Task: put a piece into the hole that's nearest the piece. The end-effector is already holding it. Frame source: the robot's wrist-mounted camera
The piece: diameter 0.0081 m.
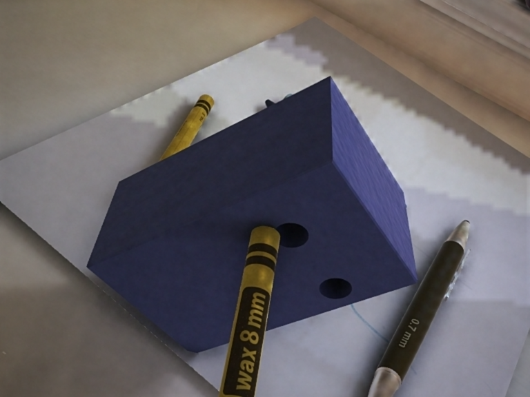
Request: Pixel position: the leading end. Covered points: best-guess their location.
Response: (265, 234)
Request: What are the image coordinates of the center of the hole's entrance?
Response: (290, 235)
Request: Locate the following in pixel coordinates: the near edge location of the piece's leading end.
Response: (266, 225)
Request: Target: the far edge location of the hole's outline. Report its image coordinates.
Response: (289, 247)
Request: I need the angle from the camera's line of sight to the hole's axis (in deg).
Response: 46
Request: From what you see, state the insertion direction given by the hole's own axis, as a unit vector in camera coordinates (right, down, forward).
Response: [0.07, -0.67, 0.74]
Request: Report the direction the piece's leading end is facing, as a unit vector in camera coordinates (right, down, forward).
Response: [0.14, -0.75, 0.64]
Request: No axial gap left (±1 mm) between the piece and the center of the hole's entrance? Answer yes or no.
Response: yes
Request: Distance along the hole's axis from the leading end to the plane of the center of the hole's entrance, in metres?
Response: 0.001 m
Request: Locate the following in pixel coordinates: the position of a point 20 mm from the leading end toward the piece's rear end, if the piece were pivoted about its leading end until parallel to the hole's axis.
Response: (260, 291)
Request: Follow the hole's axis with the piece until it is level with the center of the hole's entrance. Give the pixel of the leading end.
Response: (266, 232)
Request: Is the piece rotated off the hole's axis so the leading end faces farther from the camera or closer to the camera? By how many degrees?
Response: 7 degrees closer
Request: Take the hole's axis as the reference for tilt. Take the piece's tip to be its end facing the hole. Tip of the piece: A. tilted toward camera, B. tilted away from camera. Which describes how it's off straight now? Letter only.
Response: A
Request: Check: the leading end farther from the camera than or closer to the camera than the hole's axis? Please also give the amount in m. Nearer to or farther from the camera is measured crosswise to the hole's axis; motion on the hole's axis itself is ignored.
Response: 0.001 m closer
